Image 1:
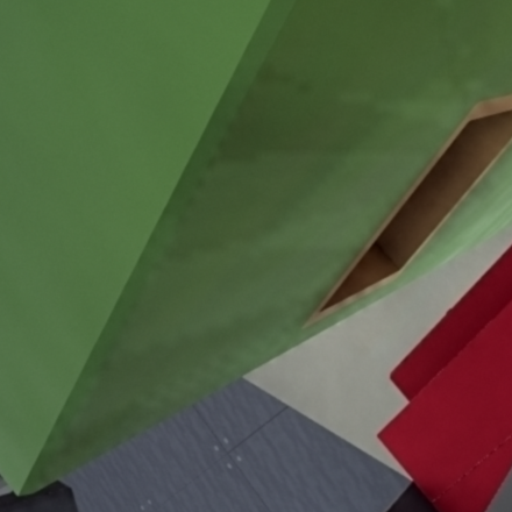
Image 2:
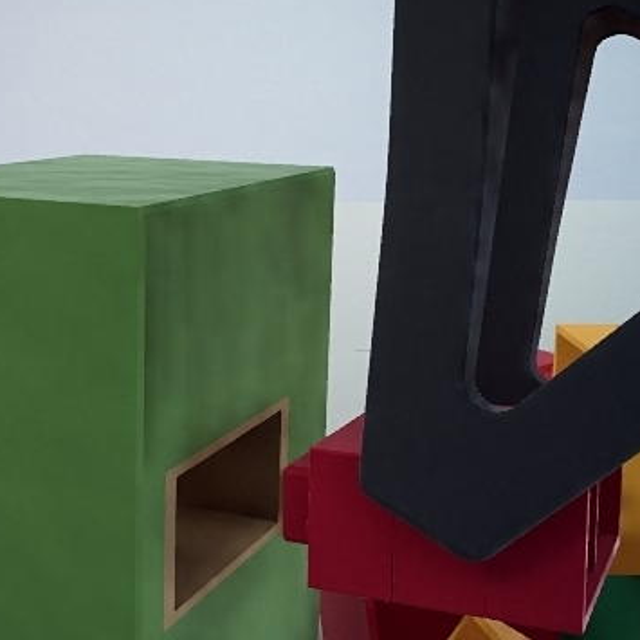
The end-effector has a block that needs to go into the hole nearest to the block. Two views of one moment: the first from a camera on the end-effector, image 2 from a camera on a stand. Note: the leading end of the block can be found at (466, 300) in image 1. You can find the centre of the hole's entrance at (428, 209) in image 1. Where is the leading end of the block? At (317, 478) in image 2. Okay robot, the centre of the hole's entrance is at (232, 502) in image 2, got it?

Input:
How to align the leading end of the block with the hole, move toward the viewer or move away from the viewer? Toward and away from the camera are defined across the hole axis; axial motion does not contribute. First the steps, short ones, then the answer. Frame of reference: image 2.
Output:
Image 2: leading end at (317, 478), hole at (232, 502)
Image 1: leading end at (466, 300), hole at (428, 209)
Let g be the gap along the axis, d the offset away from image 2's camera, and s the offset downward in image 2
s ≈ -4.8 mm
In image 2 it looks 9.6 mm out along the axis: 0.93 g + 0.37 d + 0.01 s = 9.6
In image 1 it looks -3.5 mm across the axis (right is positive): 0.97 d + 0.24 s = -3.5
Solving: g = 11.3 mm, d = -2.4 mm
Final answer: Away
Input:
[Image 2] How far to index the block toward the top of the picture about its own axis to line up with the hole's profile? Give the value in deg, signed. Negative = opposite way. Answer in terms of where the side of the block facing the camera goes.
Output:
-3
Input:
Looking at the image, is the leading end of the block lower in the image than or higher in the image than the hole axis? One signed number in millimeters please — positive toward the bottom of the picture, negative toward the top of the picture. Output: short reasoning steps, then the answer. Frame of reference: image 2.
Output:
Leading end at (317, 478), hole at (232, 502)
Gap along the axis ≈ 11.4 mm
Pushed straight in, it lands at (231, 463)
Its miss has a component of 38.6 px toward the top of the picture
Scale that way ≈ 7.99 px/mm
Offset = 38.6 / 7.99 = 4.8 mm
Final answer: -4.8
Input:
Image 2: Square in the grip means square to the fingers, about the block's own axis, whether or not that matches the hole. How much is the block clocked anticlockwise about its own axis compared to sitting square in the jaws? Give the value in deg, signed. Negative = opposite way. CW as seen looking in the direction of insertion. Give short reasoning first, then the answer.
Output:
Across its leading end, its midline runs from (316, 513) to (317, 442)
Square in the fingers, that would run from (315, 514) to (319, 441)
So it's rolled about 7° anticlockwise
Final answer: 7
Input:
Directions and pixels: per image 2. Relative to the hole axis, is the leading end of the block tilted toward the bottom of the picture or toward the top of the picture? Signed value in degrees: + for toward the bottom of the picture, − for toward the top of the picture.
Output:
2
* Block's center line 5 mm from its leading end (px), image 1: (496, 334)
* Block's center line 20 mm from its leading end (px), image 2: (483, 499)
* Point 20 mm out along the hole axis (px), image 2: (385, 531)
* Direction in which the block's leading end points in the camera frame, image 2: [-0.89, -0.05, 0.45]
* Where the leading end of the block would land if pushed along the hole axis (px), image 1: (398, 224)
